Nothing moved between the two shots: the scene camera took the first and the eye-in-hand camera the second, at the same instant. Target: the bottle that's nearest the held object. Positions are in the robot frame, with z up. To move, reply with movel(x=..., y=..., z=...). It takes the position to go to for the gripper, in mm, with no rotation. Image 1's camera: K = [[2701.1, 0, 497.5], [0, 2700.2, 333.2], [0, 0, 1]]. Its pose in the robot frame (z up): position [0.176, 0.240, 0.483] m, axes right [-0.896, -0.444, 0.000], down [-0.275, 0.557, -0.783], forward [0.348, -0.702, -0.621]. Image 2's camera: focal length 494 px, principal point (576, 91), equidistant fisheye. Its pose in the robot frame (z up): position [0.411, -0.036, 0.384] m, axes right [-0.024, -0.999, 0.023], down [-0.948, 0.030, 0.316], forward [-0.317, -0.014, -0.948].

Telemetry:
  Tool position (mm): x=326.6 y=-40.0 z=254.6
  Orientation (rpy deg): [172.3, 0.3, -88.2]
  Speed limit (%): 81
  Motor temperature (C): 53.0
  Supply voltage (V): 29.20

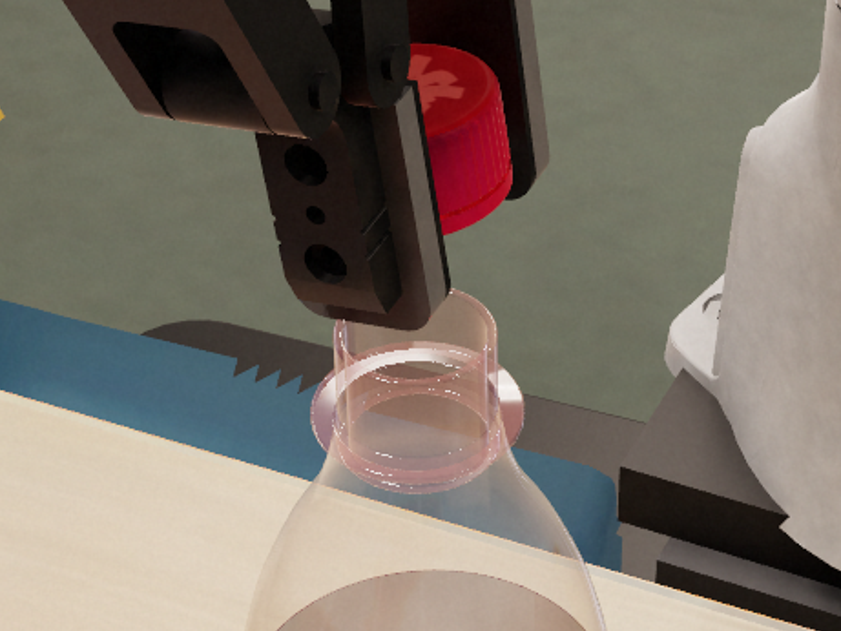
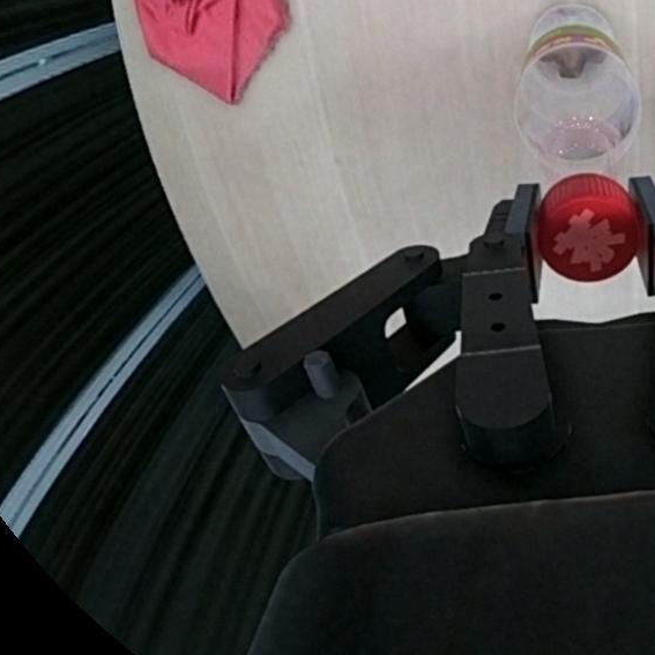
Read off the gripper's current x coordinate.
326.6
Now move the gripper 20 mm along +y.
movel(x=326.6, y=-20.0, z=254.6)
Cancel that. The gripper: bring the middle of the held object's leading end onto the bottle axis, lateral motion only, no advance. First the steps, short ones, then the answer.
Now at x=326.6 y=-40.0 z=254.6
Move by x=0.1 y=-0.1 z=0.0
x: 326.6 + 0.1 = 326.7
y: -40.0 - 0.1 = -40.1
z: 254.6 + 0.0 = 254.6
Answer: movel(x=326.7, y=-40.1, z=254.6)
